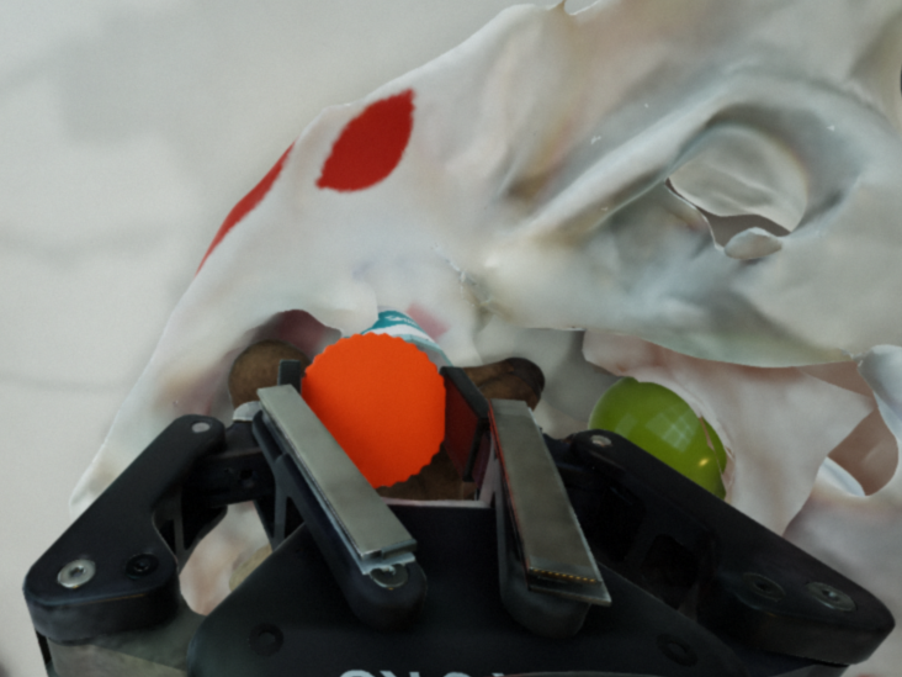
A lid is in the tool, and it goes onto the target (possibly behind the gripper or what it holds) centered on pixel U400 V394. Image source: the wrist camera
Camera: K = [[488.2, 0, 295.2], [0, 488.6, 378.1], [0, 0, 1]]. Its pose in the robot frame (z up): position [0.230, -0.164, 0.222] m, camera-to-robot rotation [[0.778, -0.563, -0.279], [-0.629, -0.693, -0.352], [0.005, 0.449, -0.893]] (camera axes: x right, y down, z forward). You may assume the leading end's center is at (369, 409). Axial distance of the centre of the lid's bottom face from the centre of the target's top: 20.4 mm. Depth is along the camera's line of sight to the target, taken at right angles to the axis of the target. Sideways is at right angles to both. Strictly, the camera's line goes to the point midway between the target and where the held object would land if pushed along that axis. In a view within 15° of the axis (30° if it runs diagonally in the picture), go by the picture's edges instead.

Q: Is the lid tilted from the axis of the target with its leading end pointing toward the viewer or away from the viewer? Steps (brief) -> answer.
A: Leading end at (369, 409)
10 mm back along its center line: (374, 410)
If it were straight, that would be at (373, 424)
The difference has a component of 11.2 px toward the viewer
At about 2.62 px/mm, that's 11.2 / 2.62 = 4.3 mm
Its rear end leans asin(4.3 / 10) = 25° that way, so its leading end points away from the viewer
So: Away

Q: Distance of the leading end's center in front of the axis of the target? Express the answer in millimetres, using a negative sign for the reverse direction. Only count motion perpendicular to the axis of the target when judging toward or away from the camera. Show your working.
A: Leading end at (369, 409), target at (400, 394)
Gap along the axis ≈ 20.4 mm
Pushed straight on, it lands at (361, 382)
Its miss has a component of 23.7 px toward the viewer
Scale that way ≈ 2.27 px/mm
Offset = 23.7 / 2.27 = 10.4 mm
So: 10.4

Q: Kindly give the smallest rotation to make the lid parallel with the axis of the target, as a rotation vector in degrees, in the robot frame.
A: [21, -19, 0]

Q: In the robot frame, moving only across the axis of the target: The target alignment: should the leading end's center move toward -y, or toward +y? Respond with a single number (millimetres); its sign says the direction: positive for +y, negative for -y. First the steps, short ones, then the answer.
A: Move to the right ≈ 12.3 mm, along [0.95, -0.31, 0.00]
Move away from the viewer ≈ 10.5 mm, along [-0.31, -0.95, 0.00]
y: 12.3 × -0.31 + 10.5 × -0.95 = -13.8 mm
So: -13.8

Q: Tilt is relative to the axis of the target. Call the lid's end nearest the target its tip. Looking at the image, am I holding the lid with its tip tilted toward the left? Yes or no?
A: Yes

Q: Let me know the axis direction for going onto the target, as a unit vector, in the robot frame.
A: [0.00, 0.00, -1.00]

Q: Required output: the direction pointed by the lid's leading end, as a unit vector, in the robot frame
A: [-0.31, -0.35, -0.88]

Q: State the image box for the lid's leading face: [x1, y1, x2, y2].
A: [294, 334, 443, 484]

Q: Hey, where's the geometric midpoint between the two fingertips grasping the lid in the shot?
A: (367, 385)

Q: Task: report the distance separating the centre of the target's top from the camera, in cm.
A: 19.3 cm

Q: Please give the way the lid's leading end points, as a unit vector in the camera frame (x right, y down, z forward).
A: [-0.03, 0.02, 1.00]

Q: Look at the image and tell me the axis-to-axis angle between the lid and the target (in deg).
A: 28°
